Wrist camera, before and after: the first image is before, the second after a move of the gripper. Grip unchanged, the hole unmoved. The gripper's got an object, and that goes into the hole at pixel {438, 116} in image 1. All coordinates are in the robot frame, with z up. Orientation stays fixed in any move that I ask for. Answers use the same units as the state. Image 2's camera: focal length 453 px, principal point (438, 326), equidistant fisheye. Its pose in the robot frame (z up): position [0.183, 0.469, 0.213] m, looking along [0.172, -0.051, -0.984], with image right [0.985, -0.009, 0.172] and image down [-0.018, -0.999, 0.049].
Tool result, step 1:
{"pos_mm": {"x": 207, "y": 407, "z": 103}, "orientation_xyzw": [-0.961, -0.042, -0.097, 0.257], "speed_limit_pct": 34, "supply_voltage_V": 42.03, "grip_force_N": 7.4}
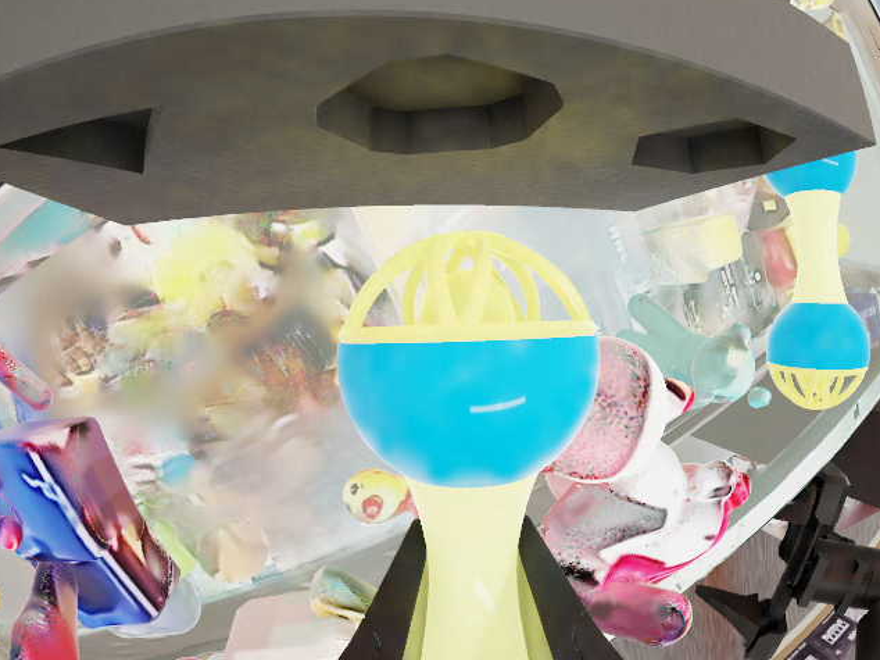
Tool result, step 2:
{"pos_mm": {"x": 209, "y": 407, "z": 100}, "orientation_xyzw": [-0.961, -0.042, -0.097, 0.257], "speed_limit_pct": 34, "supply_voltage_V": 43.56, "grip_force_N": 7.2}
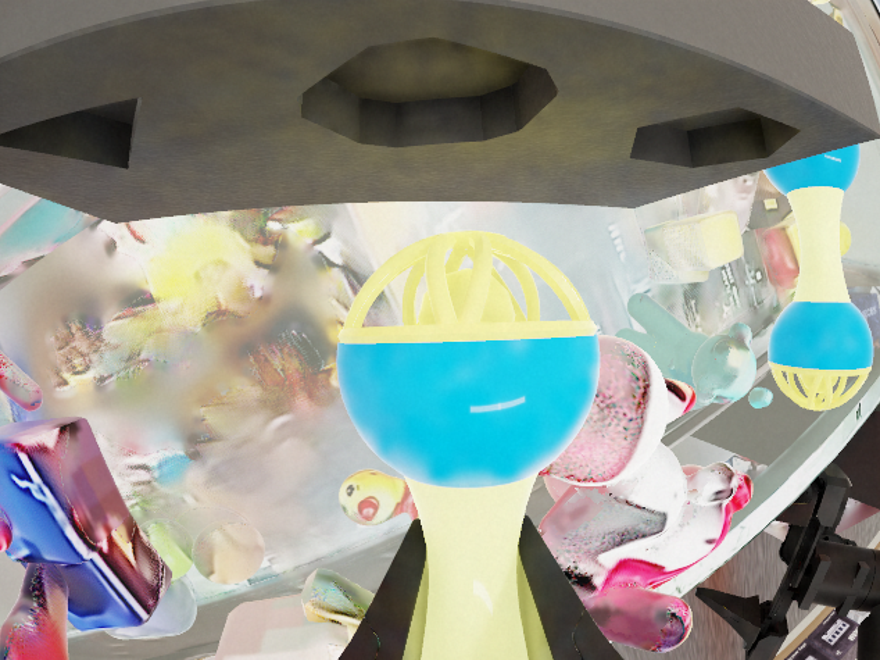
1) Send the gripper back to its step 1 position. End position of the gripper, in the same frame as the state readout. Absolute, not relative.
{"x": 207, "y": 407, "z": 103}

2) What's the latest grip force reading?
7.2 N
